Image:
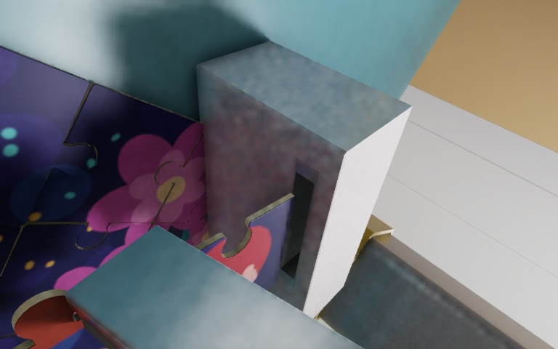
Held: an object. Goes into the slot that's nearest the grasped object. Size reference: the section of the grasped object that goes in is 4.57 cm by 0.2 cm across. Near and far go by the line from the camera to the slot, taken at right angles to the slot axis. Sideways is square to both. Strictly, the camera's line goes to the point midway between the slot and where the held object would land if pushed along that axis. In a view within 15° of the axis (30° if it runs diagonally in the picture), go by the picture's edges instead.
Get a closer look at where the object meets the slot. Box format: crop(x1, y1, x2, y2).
crop(190, 150, 370, 330)
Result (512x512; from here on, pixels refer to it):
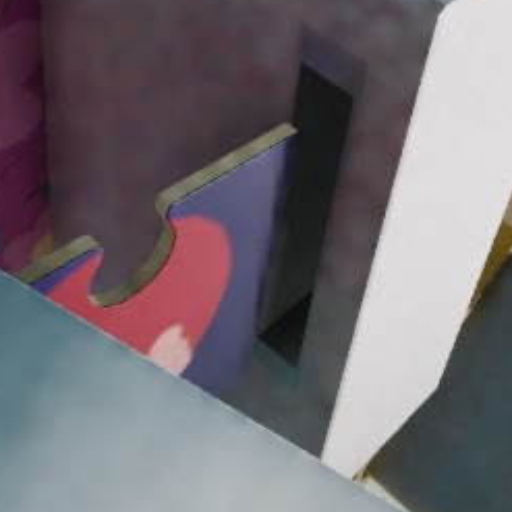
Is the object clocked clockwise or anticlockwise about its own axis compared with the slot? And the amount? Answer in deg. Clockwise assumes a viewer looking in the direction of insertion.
clockwise, 1°
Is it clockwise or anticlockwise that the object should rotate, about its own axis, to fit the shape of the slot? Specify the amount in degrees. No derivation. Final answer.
anticlockwise, 1°
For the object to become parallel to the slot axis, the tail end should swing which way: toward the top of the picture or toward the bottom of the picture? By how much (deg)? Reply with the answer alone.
down, 5°
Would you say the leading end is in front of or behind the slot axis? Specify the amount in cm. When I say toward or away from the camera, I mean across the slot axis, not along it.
behind, 0.4 cm
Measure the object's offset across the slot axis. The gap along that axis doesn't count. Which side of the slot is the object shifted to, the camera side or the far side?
The far side, 4 mm.
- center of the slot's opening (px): (298, 235)
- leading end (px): (266, 261)
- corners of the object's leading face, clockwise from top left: (289, 120), (302, 131), (248, 372), (238, 362)
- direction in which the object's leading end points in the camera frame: [0.73, -0.37, 0.58]
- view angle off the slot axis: 58°
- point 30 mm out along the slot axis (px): (106, 390)
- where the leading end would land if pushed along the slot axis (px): (286, 245)
